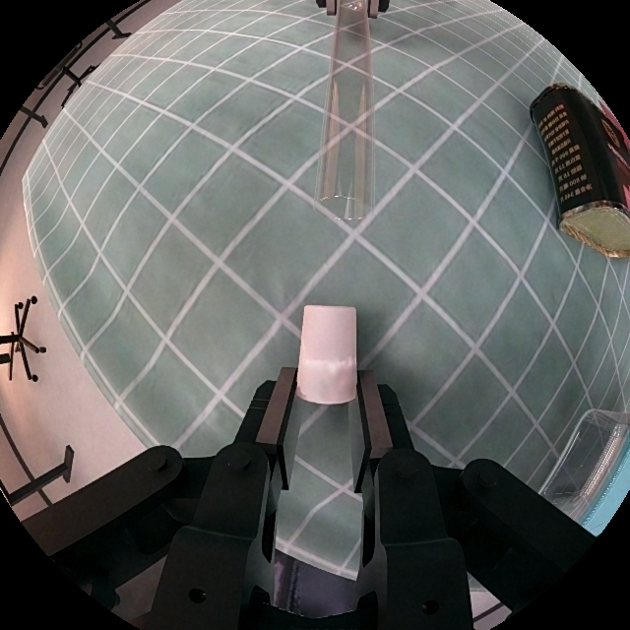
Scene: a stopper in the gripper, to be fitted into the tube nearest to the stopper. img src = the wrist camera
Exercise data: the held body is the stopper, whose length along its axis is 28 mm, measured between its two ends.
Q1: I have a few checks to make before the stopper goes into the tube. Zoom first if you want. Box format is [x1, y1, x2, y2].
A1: [160, 120, 470, 430]
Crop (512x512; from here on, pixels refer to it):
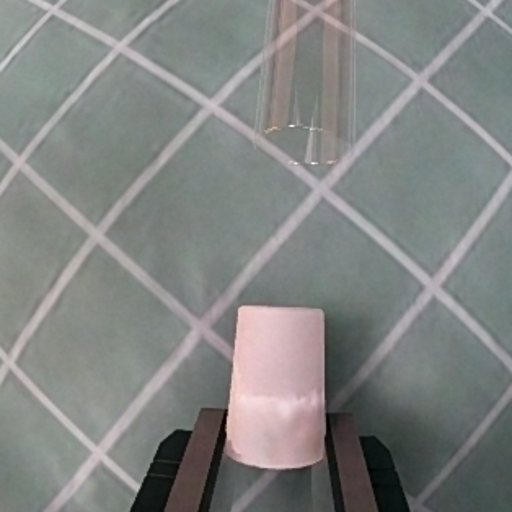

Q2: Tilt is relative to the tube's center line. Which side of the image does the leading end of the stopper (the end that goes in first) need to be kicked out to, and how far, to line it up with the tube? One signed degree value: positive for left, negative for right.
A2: -3°

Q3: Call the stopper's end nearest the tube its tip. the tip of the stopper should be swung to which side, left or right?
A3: right
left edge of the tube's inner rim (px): (257, 146)
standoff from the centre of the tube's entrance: 31 mm
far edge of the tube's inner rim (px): (302, 165)
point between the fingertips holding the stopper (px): (274, 465)
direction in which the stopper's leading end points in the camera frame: [0.04, -1.00, -0.02]
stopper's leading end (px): (281, 307)
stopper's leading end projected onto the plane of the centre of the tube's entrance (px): (294, 149)
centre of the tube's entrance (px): (303, 149)
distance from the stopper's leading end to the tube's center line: 2 mm
